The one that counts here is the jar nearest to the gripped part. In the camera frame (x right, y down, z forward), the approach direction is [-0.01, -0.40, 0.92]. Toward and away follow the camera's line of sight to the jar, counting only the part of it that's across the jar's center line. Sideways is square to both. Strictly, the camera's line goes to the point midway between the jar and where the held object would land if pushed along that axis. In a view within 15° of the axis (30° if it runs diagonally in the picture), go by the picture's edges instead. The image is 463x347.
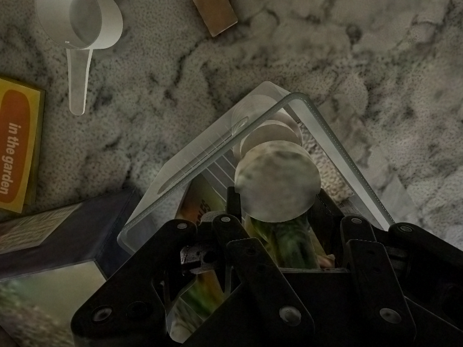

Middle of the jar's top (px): (271, 154)
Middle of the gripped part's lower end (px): (274, 176)
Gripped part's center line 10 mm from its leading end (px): (277, 186)
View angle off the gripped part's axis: 31.6 deg
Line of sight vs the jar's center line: 21.4 deg
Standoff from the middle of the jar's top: 28.9 mm
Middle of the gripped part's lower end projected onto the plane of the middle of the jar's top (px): (268, 159)
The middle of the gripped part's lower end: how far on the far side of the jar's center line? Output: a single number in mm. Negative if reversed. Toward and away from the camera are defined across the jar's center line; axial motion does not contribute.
+2.6
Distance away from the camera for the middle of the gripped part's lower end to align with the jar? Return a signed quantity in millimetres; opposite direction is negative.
-2.6
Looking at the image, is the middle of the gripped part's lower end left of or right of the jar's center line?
Left
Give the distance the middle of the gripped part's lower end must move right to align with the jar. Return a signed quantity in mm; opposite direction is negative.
+3.1
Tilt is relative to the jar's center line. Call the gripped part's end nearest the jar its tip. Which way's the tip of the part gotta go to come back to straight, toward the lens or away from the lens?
Away
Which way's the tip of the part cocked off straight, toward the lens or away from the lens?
Toward
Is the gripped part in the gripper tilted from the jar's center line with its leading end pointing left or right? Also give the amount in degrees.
2.6 deg right
